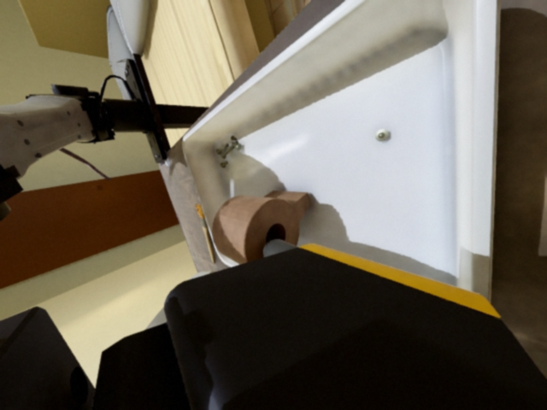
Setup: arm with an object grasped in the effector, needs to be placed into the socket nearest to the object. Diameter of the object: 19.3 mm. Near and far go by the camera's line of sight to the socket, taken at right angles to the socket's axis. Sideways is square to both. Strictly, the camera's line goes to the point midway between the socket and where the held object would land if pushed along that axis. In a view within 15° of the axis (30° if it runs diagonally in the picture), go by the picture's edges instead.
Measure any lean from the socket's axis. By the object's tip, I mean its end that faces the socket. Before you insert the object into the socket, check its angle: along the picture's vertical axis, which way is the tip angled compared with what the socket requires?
Up
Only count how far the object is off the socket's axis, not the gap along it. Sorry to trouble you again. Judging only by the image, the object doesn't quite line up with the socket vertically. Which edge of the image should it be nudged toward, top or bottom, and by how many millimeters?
Top, 8.6 mm
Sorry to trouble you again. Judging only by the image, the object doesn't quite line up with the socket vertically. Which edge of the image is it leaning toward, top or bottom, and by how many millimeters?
Bottom, 8.6 mm
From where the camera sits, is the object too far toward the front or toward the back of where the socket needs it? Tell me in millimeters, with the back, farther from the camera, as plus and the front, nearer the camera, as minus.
-3.1 mm
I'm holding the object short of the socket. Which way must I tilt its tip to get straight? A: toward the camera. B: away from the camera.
A
